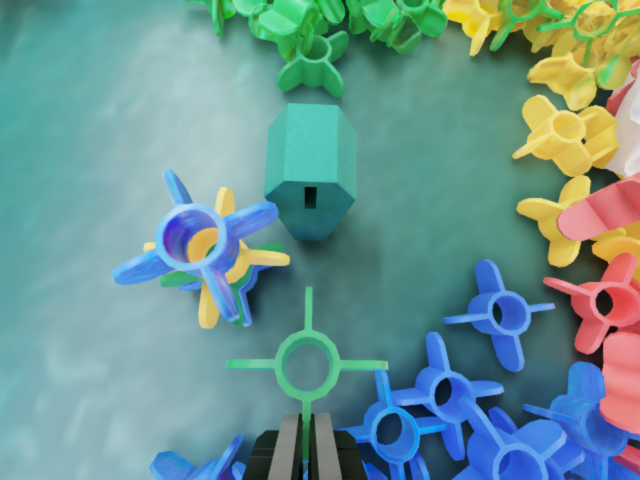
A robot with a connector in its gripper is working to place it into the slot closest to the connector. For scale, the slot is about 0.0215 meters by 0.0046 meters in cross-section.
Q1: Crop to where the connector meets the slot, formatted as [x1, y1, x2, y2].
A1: [110, 90, 490, 470]
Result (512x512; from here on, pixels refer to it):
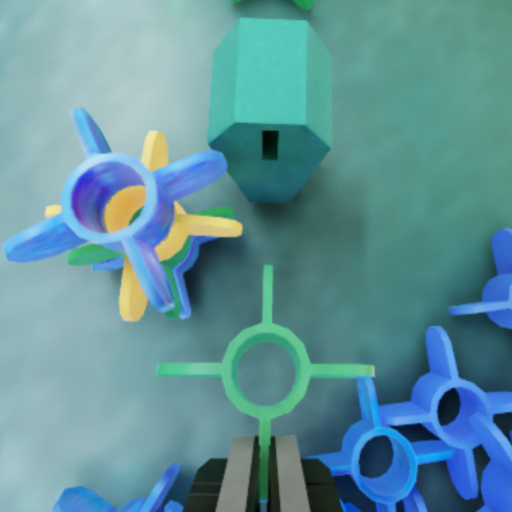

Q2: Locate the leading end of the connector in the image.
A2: (268, 267)

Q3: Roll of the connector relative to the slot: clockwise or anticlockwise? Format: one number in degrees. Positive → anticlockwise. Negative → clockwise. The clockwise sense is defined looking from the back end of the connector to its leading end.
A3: 0

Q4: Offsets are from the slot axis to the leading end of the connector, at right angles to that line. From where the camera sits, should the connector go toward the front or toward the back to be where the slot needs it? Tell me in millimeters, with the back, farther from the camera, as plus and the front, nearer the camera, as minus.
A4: -14.1 mm

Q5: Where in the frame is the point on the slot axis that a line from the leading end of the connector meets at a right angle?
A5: (266, 261)

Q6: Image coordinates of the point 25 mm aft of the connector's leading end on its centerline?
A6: (266, 358)

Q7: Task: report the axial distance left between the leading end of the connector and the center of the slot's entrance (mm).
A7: 32.0

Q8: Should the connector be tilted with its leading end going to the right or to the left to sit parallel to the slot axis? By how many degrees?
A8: 1° right

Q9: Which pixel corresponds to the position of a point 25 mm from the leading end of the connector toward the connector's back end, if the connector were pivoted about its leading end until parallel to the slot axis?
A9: (265, 357)

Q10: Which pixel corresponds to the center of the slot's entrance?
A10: (269, 146)

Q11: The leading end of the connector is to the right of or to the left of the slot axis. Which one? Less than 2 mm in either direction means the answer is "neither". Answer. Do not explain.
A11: neither

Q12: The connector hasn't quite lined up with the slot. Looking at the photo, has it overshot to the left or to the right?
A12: It has overshot to the right.

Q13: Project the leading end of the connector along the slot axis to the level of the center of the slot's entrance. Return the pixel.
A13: (271, 163)

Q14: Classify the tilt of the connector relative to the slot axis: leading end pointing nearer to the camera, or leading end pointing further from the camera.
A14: Further
